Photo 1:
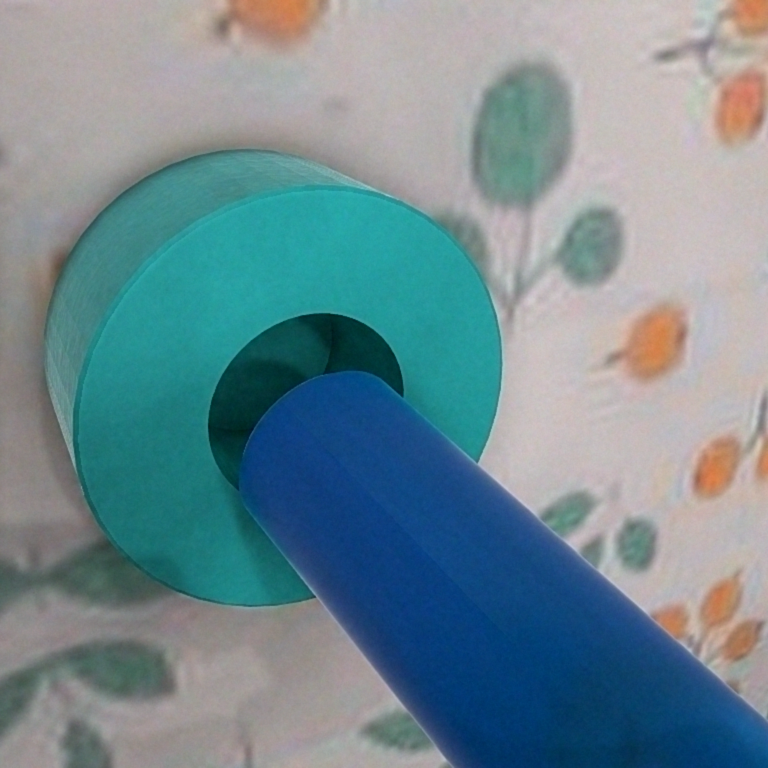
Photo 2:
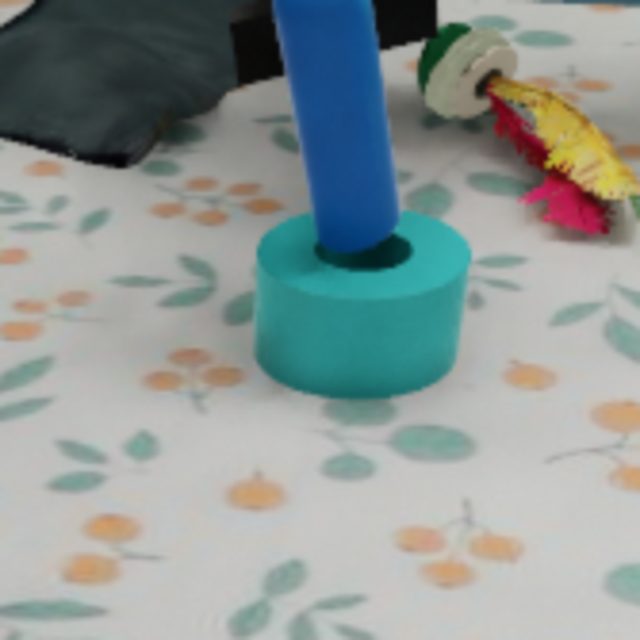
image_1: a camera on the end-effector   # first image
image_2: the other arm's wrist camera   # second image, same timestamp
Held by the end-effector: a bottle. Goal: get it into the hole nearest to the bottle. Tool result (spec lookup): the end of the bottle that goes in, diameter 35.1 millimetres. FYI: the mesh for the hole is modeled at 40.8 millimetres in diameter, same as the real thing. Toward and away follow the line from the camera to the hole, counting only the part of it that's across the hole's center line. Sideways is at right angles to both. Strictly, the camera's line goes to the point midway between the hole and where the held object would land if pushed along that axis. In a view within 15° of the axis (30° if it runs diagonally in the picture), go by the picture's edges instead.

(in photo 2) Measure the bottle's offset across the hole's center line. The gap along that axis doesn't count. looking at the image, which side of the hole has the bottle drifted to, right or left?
left

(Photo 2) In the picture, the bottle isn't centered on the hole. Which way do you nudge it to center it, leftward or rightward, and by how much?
Rightward, 2 mm

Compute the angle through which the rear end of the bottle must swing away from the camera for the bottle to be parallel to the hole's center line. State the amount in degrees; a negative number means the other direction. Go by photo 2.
+10

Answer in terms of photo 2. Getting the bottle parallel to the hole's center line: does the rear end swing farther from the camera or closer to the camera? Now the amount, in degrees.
10 degrees farther

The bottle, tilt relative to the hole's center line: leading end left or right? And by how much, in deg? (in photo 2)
14 degrees right

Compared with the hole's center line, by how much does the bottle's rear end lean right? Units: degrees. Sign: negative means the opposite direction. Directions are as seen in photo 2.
-14

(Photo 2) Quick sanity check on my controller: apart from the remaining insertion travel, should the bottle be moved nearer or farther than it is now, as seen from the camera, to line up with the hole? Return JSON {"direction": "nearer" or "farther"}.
{"direction": "nearer"}
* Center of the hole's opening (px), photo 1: [310, 413]
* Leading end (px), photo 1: [314, 442]
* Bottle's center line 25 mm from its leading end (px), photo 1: [391, 524]
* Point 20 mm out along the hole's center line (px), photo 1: [351, 457]
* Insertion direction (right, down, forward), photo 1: [-0.43, -0.37, 0.83]
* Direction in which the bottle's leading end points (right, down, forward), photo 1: [-0.58, -0.52, 0.63]
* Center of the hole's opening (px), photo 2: [363, 249]
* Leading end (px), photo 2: [359, 228]
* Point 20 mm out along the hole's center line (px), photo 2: [368, 197]
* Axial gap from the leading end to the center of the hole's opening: 7 mm
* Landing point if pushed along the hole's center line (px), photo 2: [357, 247]
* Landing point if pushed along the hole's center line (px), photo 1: [300, 427]
